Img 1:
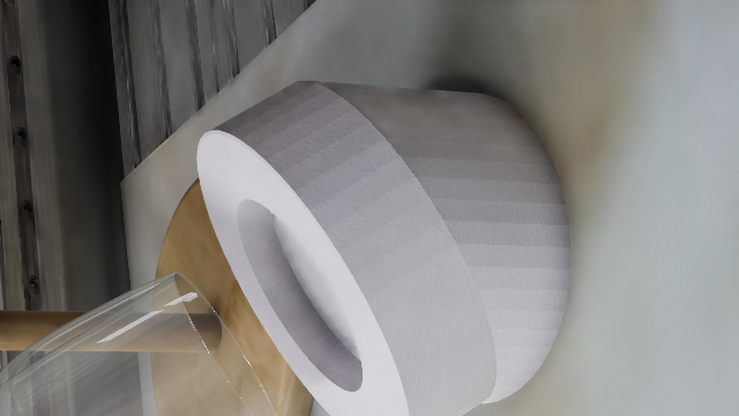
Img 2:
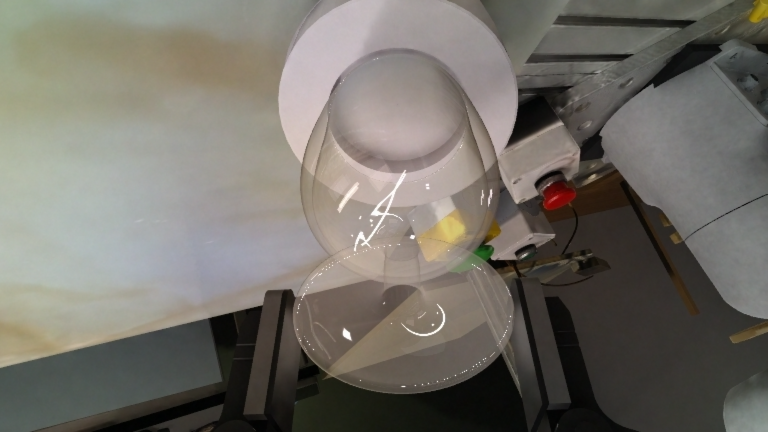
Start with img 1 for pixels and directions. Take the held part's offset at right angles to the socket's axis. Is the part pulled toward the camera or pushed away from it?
pushed
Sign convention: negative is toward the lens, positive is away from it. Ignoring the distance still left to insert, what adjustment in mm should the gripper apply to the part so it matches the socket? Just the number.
-12.4
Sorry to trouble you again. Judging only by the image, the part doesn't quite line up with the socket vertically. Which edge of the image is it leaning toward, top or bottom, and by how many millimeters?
Bottom, 4.7 mm
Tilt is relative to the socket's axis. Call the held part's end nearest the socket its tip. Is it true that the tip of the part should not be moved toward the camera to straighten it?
Yes
